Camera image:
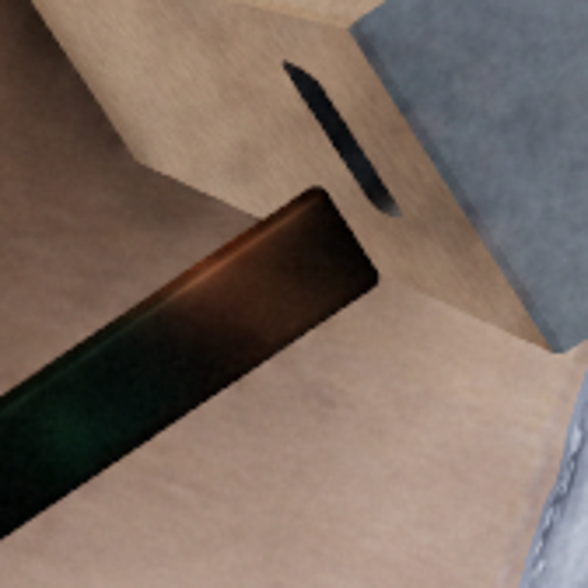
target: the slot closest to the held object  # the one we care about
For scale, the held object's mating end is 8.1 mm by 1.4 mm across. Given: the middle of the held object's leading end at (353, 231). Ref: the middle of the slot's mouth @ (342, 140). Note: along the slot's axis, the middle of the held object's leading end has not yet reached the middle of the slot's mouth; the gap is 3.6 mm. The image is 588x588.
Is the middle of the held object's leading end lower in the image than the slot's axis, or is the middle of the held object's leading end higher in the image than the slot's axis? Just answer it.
Lower
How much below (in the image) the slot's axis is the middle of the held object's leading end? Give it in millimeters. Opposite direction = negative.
+5.2
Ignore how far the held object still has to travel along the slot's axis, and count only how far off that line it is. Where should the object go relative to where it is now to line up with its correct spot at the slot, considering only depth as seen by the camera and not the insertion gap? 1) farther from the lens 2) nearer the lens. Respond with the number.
1
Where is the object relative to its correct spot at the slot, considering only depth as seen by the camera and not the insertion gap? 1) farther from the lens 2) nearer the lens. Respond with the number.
2
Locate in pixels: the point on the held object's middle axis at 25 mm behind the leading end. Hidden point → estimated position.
(29, 454)
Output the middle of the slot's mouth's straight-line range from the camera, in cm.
18.0 cm
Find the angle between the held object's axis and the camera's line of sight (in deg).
79 deg
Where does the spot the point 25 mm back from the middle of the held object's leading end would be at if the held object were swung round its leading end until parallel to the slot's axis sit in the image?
(26, 450)
